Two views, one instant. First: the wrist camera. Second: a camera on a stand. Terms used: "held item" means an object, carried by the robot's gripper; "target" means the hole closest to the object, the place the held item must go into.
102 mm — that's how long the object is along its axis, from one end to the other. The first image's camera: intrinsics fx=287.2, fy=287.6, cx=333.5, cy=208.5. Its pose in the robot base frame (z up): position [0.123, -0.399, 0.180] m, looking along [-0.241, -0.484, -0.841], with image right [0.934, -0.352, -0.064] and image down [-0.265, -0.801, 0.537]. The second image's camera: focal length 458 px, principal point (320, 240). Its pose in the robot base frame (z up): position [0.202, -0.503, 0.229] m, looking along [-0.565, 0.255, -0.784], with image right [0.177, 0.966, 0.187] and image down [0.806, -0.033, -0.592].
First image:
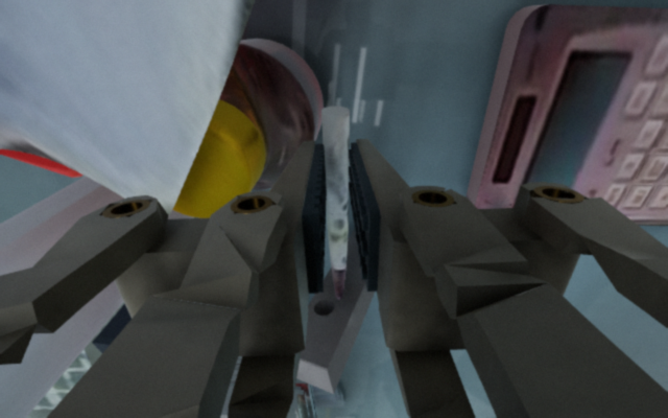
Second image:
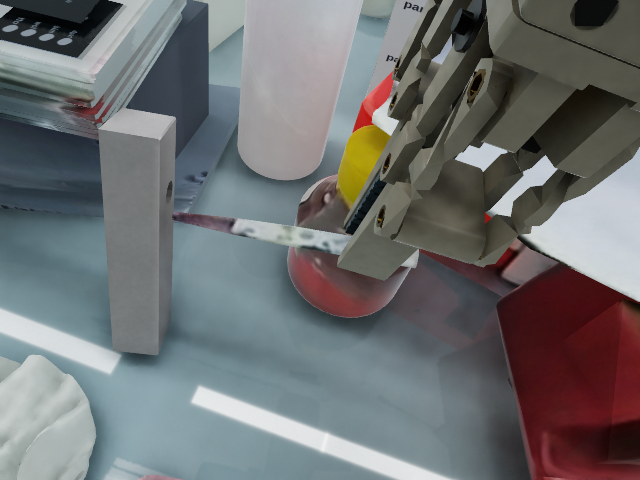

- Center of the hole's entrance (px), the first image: (324, 307)
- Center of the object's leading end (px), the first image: (339, 296)
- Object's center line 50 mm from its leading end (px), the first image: (337, 229)
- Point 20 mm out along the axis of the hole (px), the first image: (318, 281)
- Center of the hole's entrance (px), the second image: (169, 193)
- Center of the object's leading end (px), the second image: (173, 215)
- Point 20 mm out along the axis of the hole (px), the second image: (217, 200)
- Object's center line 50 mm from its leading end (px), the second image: (291, 236)
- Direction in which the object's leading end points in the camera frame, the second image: [-0.98, -0.17, 0.04]
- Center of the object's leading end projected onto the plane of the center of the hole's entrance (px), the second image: (165, 214)
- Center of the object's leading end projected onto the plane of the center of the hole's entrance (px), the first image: (340, 301)
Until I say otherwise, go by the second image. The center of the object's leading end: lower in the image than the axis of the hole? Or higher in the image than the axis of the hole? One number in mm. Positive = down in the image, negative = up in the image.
8.9
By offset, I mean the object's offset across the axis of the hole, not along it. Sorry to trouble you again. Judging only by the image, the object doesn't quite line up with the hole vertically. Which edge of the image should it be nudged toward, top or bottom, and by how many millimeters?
Top, 8.9 mm
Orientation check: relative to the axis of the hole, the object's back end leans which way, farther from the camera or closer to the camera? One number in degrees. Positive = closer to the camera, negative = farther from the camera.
9.7
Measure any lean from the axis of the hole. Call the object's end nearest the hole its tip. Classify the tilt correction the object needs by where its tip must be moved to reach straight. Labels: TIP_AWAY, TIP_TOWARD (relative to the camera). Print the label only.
TIP_TOWARD
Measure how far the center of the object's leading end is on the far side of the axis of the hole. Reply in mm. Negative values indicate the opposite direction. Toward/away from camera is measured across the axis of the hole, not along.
-2.5
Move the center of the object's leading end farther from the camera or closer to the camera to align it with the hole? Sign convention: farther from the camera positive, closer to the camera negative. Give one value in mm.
2.5
